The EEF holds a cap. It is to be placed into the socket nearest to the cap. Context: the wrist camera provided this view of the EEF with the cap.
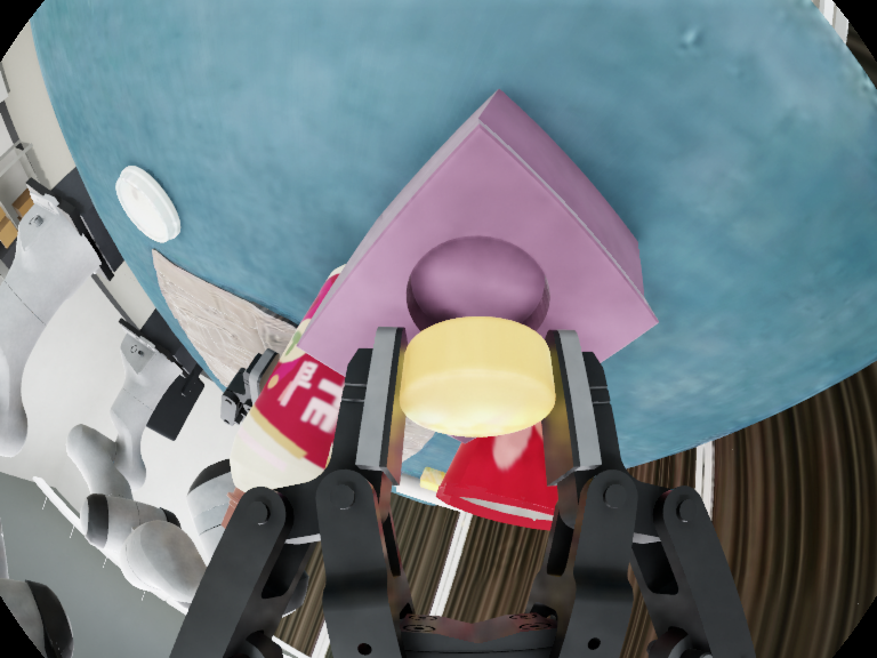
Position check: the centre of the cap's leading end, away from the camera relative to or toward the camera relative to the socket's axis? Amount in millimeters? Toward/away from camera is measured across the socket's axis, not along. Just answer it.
4.0 mm away

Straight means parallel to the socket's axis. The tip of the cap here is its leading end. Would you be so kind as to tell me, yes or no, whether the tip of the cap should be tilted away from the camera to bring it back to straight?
Yes

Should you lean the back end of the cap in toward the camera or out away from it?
toward

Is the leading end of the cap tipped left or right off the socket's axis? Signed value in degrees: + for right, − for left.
-1

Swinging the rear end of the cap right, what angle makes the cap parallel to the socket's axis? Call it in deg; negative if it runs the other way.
-1
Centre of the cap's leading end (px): (478, 356)
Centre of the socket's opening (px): (478, 302)
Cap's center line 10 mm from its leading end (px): (479, 389)
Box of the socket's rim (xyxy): [406, 236, 550, 355]
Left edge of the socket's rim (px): (406, 303)
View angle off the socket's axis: 35°
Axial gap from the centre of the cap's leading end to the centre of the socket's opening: 19.5 mm
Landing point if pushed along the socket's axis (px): (478, 312)
